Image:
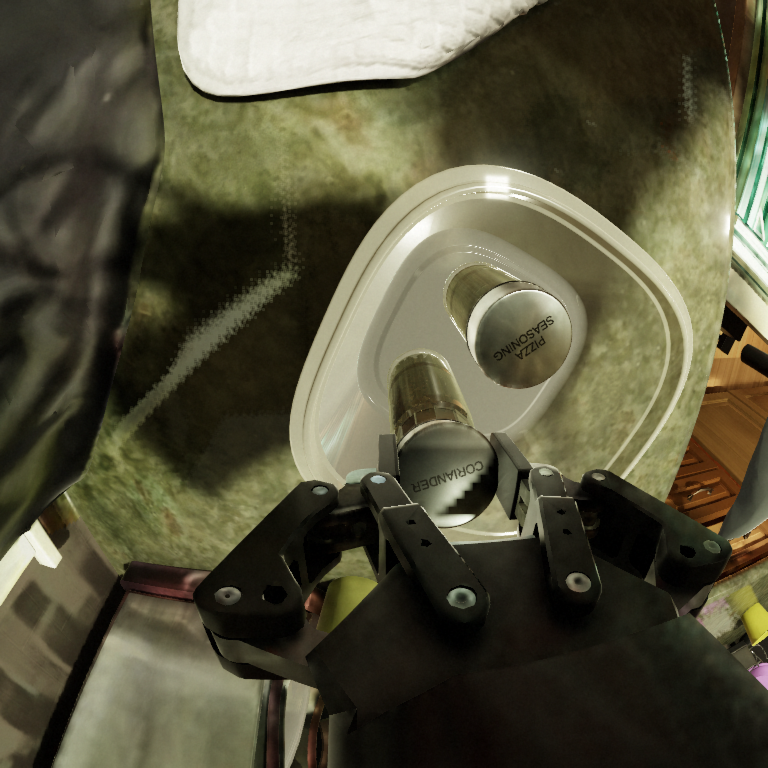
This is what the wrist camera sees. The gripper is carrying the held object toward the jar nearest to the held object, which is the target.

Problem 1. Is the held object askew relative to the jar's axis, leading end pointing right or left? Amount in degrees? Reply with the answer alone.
7° left
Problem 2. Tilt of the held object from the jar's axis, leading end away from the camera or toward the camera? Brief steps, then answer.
Leading end at [441, 470]
10 mm back along its center line: [445, 474]
If it were straight, that would be at [444, 485]
The difference has a component of 8.5 px toward the camera
At about 1.86 px/mm, that's 8.5 / 1.86 = 4.6 mm
Its back end leans asin(4.6 / 10) = 27° that way, so its leading end points away from the camera
Answer: away
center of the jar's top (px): [437, 452]
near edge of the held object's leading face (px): [426, 421]
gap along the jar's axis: 13.4 mm
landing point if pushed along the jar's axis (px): [437, 452]
